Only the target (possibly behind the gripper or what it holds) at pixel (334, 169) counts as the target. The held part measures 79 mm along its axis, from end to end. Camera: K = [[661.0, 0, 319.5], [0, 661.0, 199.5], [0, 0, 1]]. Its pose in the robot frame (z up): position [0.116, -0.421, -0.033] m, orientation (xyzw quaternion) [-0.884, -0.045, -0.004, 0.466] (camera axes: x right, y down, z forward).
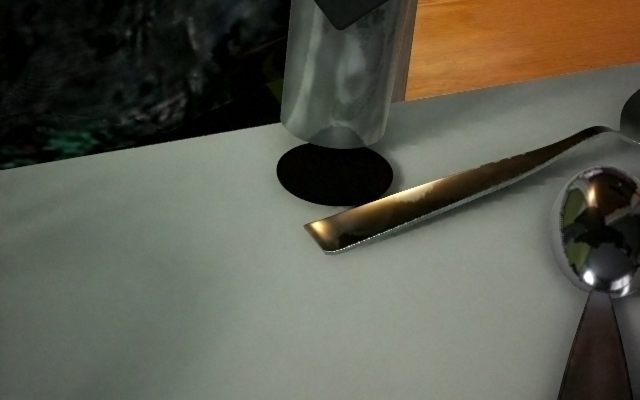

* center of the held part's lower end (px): (332, 122)
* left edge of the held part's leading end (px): (280, 115)
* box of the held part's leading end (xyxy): [280, 98, 384, 148]
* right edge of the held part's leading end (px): (384, 129)
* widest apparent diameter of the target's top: 116 px
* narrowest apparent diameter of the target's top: 61 px
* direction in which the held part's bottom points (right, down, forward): [-0.12, 0.82, 0.55]
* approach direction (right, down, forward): [-0.05, 0.82, 0.57]
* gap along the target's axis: 3.2 mm
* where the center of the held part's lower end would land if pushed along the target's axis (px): (332, 131)
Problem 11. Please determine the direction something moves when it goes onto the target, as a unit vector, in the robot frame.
[0.00, 0.00, -1.00]
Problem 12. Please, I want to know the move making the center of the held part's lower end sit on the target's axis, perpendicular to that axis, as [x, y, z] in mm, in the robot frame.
[2.1, -21.9, 0.0]
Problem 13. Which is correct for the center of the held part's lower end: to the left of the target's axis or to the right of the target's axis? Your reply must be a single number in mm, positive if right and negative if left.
-1.6
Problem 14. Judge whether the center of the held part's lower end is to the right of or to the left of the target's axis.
left
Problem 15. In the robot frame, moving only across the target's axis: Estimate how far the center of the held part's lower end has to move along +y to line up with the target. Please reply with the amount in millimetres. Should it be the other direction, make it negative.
-21.9
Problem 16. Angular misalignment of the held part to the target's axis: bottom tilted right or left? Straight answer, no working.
left
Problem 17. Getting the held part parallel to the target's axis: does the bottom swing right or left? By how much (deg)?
3.9 degrees right
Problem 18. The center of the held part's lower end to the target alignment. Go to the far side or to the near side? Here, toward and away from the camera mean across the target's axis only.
near side
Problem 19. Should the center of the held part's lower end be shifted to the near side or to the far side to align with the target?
near side
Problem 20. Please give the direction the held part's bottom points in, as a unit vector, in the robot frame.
[-0.07, -0.02, -1.00]
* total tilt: 4.0 degrees
